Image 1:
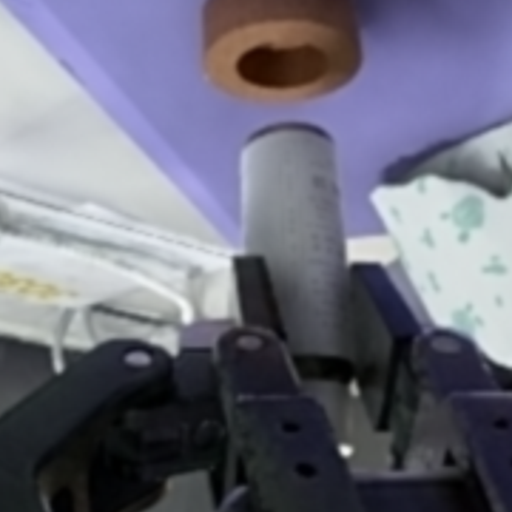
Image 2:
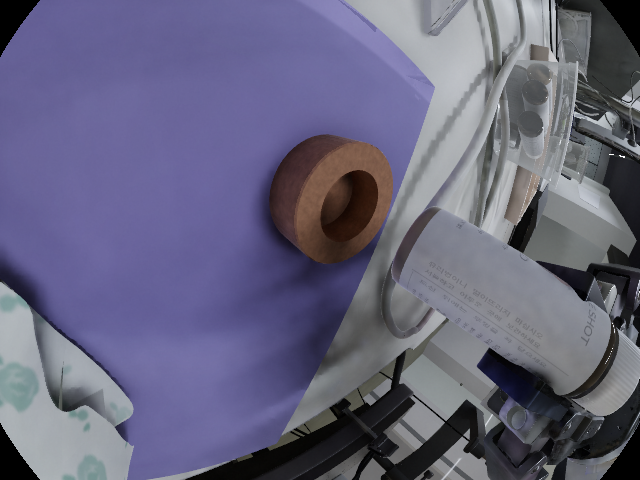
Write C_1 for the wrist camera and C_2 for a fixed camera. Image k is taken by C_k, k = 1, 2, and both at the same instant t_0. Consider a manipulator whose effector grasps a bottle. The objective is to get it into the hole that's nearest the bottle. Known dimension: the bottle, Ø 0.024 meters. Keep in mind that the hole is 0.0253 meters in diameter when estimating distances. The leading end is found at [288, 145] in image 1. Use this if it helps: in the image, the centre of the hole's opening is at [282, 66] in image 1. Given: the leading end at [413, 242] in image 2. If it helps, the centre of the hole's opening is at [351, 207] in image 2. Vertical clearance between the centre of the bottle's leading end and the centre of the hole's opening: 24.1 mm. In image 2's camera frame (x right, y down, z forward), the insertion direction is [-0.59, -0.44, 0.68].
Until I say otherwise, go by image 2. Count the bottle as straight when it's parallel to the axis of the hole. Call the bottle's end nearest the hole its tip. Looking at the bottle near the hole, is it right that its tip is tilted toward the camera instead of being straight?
Yes

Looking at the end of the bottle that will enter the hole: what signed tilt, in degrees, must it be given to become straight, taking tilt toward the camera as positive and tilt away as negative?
-9°

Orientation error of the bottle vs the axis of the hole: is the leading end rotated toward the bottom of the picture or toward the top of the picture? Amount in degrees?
up, 1°

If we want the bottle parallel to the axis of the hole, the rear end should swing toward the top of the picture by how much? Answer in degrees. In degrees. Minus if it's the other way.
1

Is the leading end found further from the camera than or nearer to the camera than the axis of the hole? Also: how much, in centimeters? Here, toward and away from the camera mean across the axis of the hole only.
further, 0.2 cm

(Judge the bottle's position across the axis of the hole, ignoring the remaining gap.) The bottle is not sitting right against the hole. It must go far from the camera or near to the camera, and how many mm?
Near to the camera, by 2 mm.
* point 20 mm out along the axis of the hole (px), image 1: [287, 134]
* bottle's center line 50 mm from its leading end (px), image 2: [561, 338]
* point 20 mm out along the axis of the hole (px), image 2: [399, 233]
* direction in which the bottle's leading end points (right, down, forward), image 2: [-0.68, -0.48, 0.56]
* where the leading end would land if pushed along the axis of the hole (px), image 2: [355, 209]
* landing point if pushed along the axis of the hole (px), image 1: [283, 62]
